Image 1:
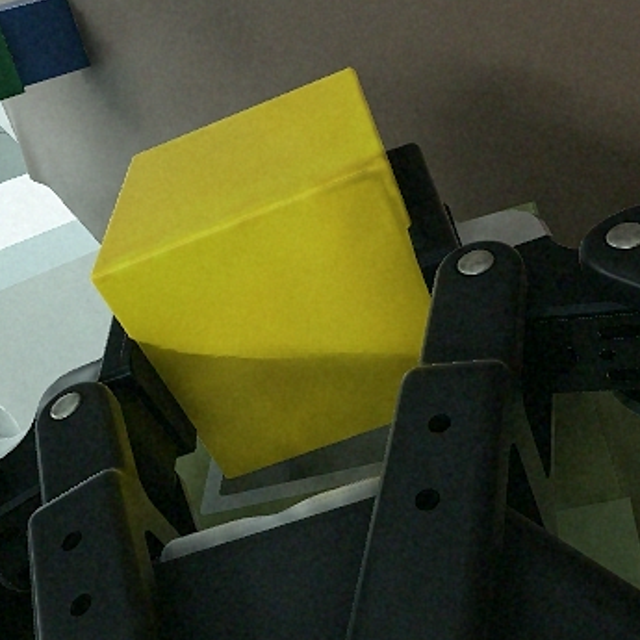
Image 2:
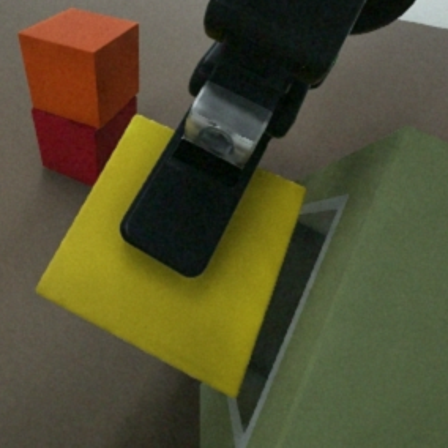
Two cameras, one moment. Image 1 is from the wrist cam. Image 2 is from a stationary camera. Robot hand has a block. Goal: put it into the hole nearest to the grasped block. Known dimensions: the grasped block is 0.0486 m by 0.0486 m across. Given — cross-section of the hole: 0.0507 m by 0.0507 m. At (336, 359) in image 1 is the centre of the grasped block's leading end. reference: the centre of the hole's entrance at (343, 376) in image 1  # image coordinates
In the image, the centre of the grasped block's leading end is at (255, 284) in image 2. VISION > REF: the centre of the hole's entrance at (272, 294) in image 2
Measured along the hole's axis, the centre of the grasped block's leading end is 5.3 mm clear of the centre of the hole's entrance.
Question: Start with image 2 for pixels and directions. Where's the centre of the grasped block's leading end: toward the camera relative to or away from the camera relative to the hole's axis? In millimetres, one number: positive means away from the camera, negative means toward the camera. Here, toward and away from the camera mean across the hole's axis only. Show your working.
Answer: Image 2: leading end at (255, 284), hole at (272, 294)
Image 1: leading end at (336, 359), hole at (343, 376)
Let g be the gap along the axis, d the offset away from image 2's camera, and s the offset downward in image 2
s ≈ -0.4 mm
In image 2 it looks 5.3 mm out along the axis: 0.97 g + 0.22 d = 5.3
In image 1 it looks 0.4 mm across the axis (right is positive): 0.96 d + 0.29 s = 0.4
Solving: g = 5.3 mm, d = 0.5 mm
Answer: 0.5

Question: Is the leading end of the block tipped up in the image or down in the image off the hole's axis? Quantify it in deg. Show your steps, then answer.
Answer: Leading end at (255, 284)
30 mm back along its center line: (160, 238)
If it were straight, that would be at (162, 233)
The difference has a component of 4.9 px down in the image
At about 3.49 px/mm, that's 4.9 / 3.49 = 1.4 mm
Its rear end leans asin(1.4 / 30) = 3° that way, so its leading end points up in the image
Answer: up, 3 degrees

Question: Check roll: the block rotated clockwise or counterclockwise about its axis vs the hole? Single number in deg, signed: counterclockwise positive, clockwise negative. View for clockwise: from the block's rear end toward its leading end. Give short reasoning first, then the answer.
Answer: Across its leading end, its midline runs from (222, 374) to (282, 206)
Matched to the hole, that would run from (221, 370) to (285, 205)
So it's rolled about 9° counterclockwise
Answer: 9

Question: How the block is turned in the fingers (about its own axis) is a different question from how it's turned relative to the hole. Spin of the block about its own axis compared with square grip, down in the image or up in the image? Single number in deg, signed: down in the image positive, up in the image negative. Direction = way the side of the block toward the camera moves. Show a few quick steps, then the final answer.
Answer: Across its leading end, its midline runs from (222, 374) to (282, 206)
Square in the fingers, that would run from (222, 374) to (283, 206)
So it's rolled about 2° up in the image
Answer: -2
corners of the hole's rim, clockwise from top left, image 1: (250, 328), (448, 274), (471, 442), (218, 497)
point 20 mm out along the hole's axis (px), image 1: (307, 307)
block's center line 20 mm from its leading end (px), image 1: (300, 285)
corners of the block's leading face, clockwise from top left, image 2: (265, 219), (309, 187), (237, 401), (213, 358)
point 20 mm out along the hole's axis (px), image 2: (208, 260)
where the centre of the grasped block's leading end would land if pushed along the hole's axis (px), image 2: (272, 293)
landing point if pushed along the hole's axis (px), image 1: (345, 377)
